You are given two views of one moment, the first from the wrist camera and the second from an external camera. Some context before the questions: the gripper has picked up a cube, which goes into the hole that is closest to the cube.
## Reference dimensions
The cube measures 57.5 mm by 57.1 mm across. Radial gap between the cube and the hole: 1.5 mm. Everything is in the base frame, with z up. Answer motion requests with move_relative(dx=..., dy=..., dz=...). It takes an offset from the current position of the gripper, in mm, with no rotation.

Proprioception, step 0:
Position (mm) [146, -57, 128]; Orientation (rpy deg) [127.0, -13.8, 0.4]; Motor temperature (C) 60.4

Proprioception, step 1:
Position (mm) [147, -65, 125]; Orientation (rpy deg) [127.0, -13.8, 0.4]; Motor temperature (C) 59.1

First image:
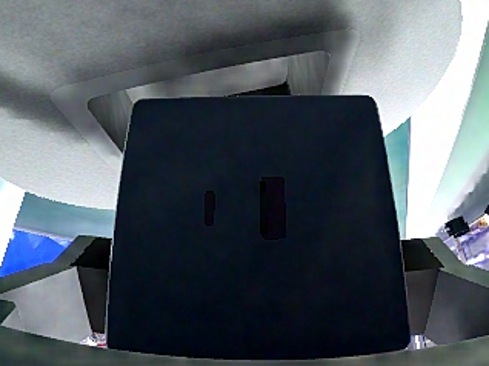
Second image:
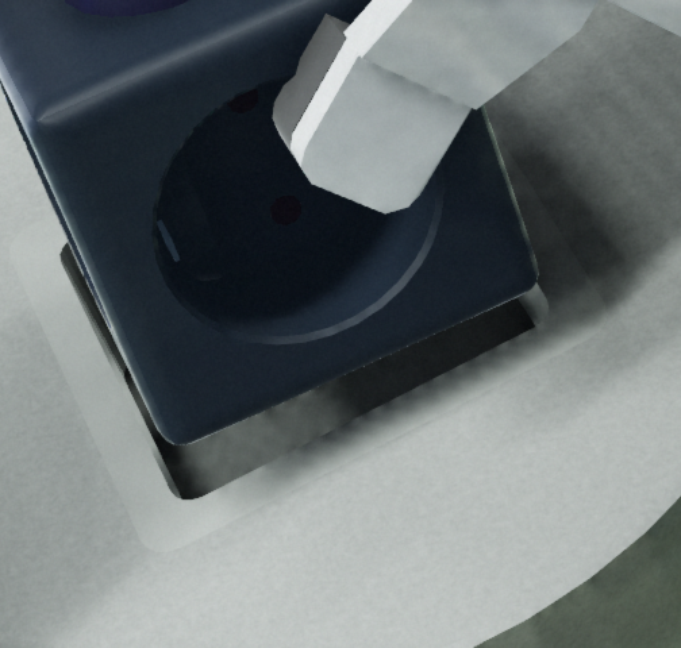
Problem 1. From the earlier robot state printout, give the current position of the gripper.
[147, -65, 125]

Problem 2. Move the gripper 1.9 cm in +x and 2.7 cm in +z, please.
move_relative(dx=19, dy=0, dz=27)
